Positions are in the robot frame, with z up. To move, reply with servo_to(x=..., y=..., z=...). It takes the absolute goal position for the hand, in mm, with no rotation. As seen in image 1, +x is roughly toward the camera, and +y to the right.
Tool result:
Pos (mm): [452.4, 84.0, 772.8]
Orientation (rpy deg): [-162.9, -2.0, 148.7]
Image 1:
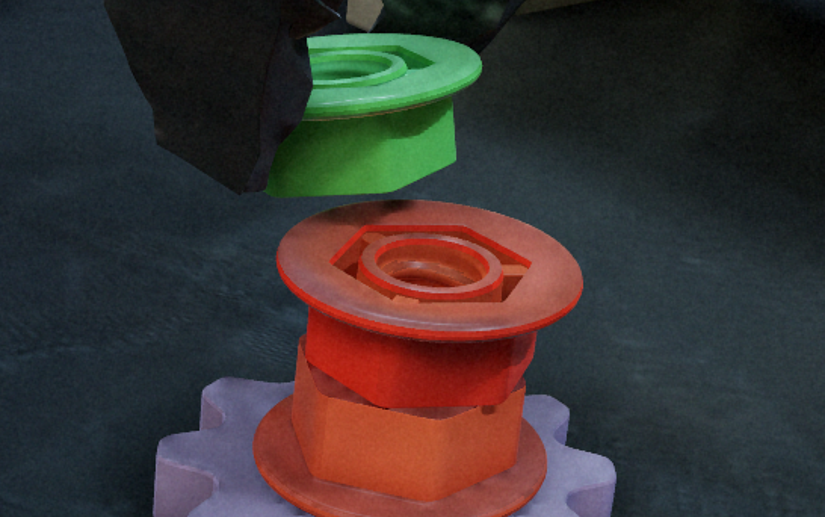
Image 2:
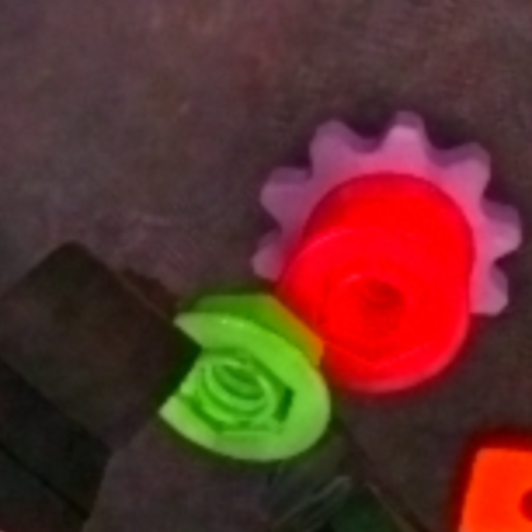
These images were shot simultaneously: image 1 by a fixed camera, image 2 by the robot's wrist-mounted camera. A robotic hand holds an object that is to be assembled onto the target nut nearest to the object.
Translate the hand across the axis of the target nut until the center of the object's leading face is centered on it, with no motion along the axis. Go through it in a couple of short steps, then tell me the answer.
Now at [452.4, 84.0, 772.8]
Move by [18.2, 11.8, 0.0]
x: 452.4 + 18.2 = 470.6
y: 84.0 + 11.8 = 95.8
z: 772.8 + 0.0 = 772.8
Answer: servo_to(x=470.6, y=95.8, z=772.8)

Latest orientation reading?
[-162.9, -2.0, 148.7]

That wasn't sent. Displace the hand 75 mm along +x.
servo_to(x=527.4, y=84.0, z=772.8)
